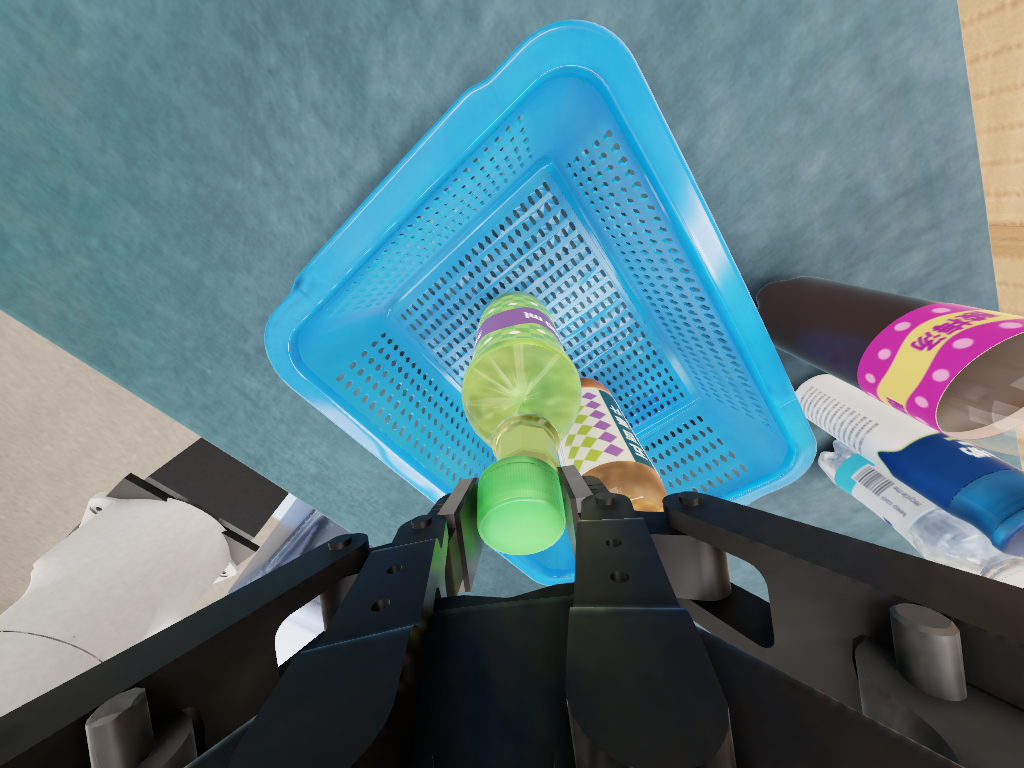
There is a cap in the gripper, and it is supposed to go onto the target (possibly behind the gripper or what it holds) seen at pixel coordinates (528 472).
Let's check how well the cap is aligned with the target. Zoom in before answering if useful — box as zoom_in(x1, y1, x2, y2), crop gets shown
zoom_in(440, 420, 580, 560)
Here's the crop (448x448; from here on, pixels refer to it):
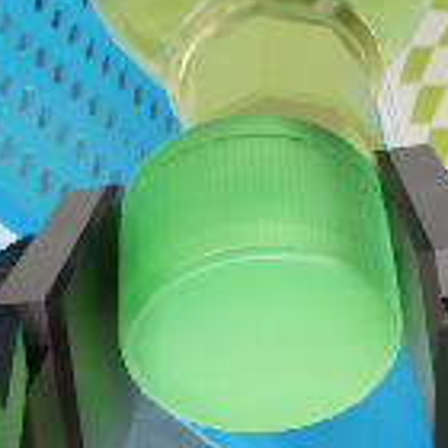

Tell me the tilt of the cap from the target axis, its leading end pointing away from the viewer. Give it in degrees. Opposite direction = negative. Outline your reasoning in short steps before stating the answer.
If it were straight, the cap would be seen about 45° from end-on
It's seen about 46° from end-on
Its rear end leans 46 - 45 = 1° away from the viewer, so its leading end points toward the viewer
Answer: -1

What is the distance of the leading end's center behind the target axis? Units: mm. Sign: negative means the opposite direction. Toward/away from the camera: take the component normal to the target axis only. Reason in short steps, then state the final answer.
Leading end at (253, 214), target at (281, 168)
Gap along the axis ≈ 6.6 mm
Pushed straight on, it lands at (251, 174)
Its miss has a component of 4.4 px away from the viewer
Scale that way ≈ 6.23 px/mm
Offset = 4.4 / 6.23 = 0.7 mm
Answer: +0.7
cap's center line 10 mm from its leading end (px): (257, 282)
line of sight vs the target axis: 42 degrees
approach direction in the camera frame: [-0.01, -0.46, 0.89]
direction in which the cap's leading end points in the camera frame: [-0.03, -0.47, 0.88]
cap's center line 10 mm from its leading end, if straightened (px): (255, 281)
